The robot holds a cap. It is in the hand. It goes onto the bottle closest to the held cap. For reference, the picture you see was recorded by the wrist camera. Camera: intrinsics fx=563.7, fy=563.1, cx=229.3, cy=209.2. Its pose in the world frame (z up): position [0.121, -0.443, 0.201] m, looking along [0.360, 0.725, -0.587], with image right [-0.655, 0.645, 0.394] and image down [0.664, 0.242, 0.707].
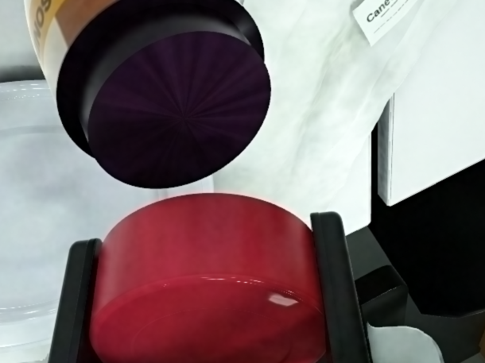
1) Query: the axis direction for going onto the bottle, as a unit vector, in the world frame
[0.00, 0.00, -1.00]
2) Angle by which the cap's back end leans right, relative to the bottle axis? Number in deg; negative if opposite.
-20
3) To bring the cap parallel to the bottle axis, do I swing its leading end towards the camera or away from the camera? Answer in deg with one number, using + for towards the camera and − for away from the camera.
7
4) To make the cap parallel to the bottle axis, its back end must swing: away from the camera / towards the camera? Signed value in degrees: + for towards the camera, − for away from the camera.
-7
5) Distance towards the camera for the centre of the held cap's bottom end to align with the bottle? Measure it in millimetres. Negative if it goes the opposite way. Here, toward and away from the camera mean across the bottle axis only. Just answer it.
22.6
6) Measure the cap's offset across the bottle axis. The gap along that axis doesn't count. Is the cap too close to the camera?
No.
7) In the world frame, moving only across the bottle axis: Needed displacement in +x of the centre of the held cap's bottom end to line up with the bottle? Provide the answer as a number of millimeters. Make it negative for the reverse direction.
-19.6
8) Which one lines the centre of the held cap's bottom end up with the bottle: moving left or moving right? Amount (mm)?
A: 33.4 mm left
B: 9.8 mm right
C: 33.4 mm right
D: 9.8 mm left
B
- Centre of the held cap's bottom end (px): [210, 265]
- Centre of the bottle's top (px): [184, 118]
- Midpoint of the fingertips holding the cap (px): [210, 241]
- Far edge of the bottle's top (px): [210, 175]
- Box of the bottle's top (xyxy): [86, 30, 271, 189]
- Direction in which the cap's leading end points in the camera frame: [-0.03, -0.75, 0.66]
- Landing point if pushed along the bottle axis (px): [177, 196]
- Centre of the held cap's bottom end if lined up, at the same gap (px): [224, 189]
